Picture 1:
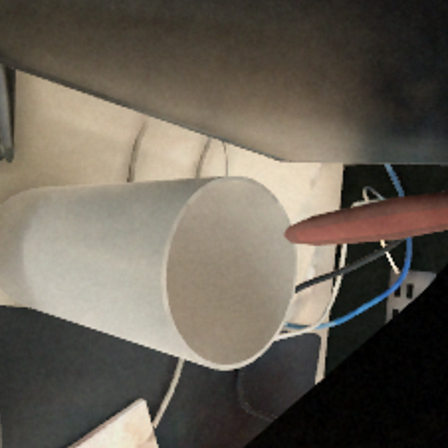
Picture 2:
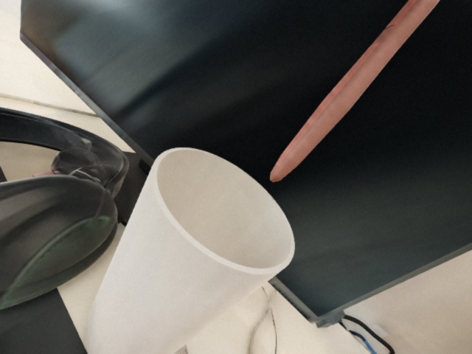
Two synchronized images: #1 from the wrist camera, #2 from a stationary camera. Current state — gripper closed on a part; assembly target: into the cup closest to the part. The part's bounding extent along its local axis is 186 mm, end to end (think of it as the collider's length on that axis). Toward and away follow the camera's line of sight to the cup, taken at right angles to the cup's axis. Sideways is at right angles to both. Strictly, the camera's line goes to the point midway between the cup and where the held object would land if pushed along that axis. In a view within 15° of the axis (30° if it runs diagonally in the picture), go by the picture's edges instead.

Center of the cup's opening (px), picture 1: (239, 273)
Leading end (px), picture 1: (285, 235)
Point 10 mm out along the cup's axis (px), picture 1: (258, 275)
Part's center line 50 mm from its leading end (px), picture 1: (404, 217)
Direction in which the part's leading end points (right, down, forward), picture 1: [-0.81, 0.10, 0.58]
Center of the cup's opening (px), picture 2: (231, 194)
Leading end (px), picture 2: (271, 180)
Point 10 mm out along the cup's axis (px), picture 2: (243, 178)
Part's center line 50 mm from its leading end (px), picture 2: (341, 97)
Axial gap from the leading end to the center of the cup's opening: 13 mm
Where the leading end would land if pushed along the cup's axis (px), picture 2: (257, 197)
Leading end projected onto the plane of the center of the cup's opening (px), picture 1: (260, 233)
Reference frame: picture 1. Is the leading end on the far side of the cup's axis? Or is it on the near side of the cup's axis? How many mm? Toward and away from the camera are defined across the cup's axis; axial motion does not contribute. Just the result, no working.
Far side, 10 mm
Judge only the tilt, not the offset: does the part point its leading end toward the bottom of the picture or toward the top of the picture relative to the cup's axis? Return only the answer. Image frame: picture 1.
Down
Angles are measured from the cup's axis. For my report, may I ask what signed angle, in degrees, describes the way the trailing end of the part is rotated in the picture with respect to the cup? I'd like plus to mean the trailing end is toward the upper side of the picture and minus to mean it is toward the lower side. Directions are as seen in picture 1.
+9.4°
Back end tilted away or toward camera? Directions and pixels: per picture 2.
away
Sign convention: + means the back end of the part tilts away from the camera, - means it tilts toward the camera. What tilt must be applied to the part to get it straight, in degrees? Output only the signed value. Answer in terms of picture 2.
-9.4
